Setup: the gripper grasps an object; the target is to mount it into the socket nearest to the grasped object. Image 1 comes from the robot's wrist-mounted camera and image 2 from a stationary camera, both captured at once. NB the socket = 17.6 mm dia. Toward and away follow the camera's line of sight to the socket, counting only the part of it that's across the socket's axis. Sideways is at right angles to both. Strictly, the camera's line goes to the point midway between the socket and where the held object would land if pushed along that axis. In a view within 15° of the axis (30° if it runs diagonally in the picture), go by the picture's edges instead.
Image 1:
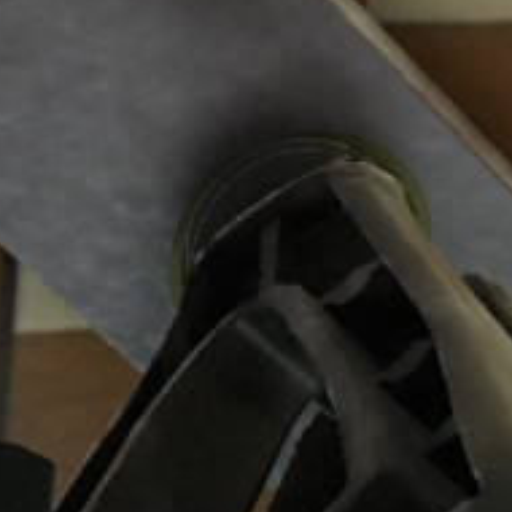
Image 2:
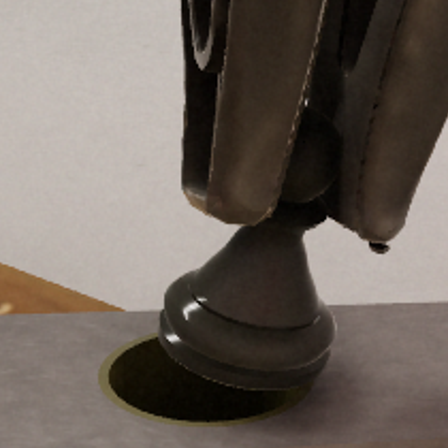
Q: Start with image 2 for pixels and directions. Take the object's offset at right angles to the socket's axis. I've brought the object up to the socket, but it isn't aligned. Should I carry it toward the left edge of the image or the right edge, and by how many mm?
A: The left edge, 3.0 mm

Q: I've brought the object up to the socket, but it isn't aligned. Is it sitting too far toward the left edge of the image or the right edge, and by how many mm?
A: The right edge, 3.0 mm

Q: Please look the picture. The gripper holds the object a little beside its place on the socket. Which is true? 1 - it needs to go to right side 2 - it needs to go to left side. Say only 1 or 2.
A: 2

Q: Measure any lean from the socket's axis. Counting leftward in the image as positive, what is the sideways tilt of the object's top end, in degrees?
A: -10°

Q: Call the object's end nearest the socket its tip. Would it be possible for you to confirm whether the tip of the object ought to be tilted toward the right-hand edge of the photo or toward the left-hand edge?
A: It ought to be tilted toward the right-hand edge.
